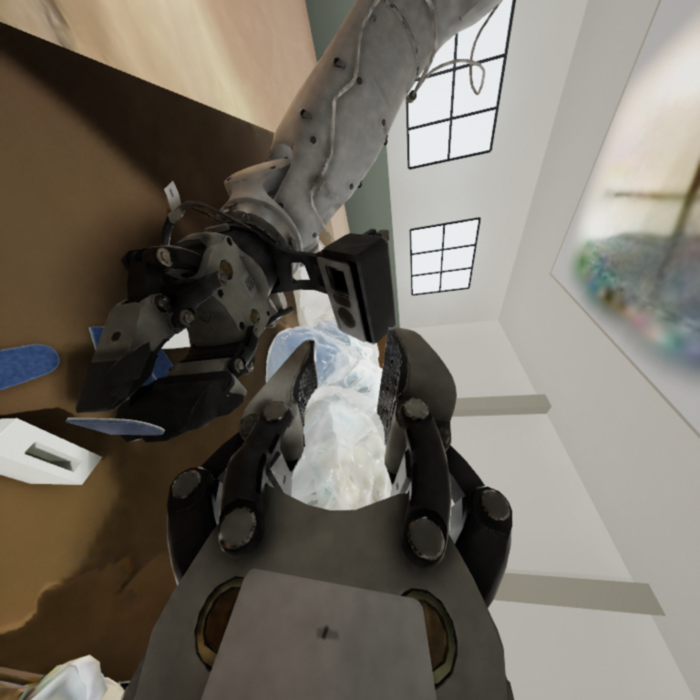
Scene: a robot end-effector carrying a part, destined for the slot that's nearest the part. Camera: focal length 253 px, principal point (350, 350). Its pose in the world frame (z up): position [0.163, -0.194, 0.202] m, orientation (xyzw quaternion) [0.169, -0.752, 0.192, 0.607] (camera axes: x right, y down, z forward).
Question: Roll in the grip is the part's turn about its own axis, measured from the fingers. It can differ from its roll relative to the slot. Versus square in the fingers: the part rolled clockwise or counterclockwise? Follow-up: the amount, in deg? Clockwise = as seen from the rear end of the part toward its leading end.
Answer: 11 degrees counterclockwise

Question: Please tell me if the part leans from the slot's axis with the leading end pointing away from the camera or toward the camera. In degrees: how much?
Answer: 1 degree away

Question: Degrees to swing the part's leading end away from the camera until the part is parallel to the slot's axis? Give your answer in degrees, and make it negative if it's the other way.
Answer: -1

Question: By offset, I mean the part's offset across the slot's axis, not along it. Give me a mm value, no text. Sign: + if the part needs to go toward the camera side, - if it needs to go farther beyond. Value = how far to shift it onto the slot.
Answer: -7.4

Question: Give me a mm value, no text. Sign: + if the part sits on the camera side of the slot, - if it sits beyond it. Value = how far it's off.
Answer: 7.4

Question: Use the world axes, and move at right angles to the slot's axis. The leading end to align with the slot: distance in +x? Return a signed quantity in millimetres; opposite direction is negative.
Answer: -9.7

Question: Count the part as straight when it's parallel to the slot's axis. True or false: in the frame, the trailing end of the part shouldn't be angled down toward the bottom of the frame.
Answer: True

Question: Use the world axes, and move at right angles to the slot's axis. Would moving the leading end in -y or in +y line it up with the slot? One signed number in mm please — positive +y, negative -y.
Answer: +11.6

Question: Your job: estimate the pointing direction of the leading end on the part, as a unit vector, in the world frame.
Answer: [-0.02, -0.04, -1.00]

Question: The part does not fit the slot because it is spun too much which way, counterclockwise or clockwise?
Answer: counterclockwise

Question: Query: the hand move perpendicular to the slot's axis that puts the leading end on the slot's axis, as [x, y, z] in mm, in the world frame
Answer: [-9.7, 11.6, 0.0]

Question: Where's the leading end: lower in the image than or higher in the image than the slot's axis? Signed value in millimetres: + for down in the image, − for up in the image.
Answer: -13.3

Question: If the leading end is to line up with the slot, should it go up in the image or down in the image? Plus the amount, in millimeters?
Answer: 13.3 mm down
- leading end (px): (90, 426)
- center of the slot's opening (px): (55, 457)
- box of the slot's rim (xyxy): [23, 441, 82, 472]
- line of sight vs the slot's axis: 31 degrees
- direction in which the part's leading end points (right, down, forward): [-0.97, 0.05, 0.22]
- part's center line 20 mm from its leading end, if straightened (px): (126, 425)
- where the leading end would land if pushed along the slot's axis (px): (45, 428)
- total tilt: 3 degrees
